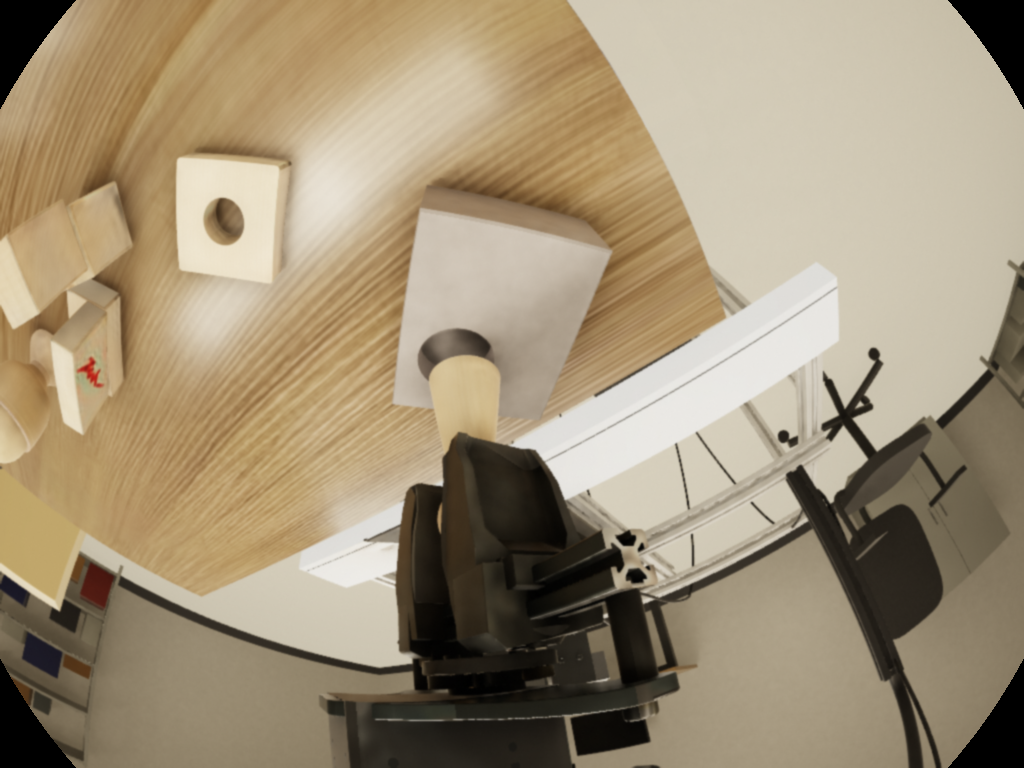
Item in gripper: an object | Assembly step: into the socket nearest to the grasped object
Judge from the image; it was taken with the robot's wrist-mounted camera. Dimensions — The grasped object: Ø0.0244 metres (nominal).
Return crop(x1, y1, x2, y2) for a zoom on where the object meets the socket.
crop(380, 300, 550, 470)
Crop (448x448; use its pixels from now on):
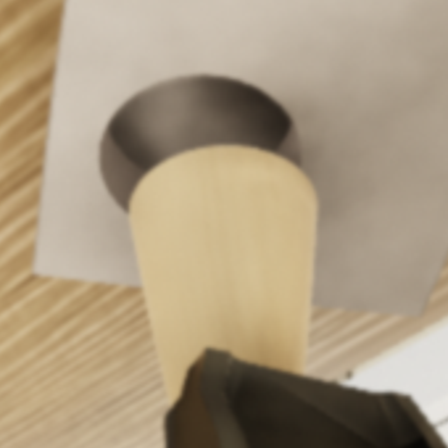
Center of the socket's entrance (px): (200, 160)
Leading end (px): (223, 210)
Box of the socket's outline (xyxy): [99, 74, 301, 236]
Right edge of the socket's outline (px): (301, 156)
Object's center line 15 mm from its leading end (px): (229, 304)
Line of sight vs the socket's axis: 37°
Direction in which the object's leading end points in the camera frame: [-0.12, -0.76, 0.64]
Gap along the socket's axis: 4.7 mm
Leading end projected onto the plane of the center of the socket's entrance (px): (222, 187)
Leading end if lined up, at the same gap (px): (201, 183)
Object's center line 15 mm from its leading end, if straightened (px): (227, 292)

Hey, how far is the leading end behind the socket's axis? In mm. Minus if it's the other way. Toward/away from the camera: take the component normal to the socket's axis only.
+4.7

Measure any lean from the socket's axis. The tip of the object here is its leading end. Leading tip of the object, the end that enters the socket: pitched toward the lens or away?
Toward the lens

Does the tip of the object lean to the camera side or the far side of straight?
It leans to the camera side, by 9°.
